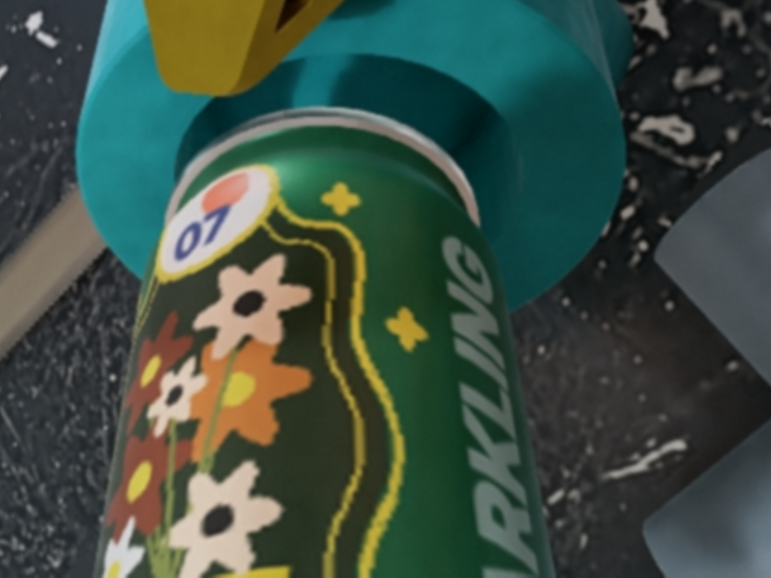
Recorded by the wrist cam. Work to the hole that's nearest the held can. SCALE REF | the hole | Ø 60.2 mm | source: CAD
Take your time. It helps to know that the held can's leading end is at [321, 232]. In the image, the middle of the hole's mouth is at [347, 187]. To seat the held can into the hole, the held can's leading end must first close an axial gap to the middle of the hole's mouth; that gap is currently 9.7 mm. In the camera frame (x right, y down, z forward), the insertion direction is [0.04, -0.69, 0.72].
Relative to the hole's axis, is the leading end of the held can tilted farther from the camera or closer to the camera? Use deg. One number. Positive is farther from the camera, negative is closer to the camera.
+7

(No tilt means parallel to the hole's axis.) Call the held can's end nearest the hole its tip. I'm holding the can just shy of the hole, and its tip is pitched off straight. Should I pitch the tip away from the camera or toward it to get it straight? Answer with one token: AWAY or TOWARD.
TOWARD

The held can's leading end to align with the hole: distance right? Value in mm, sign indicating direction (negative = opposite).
+4.4

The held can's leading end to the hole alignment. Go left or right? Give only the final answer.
Right
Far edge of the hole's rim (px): [345, 296]
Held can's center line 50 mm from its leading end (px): [322, 478]
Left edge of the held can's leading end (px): [165, 232]
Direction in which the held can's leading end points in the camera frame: [0.02, -0.60, 0.80]
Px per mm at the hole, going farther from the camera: 4.0
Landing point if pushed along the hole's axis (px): [322, 191]
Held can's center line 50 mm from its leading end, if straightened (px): [316, 502]
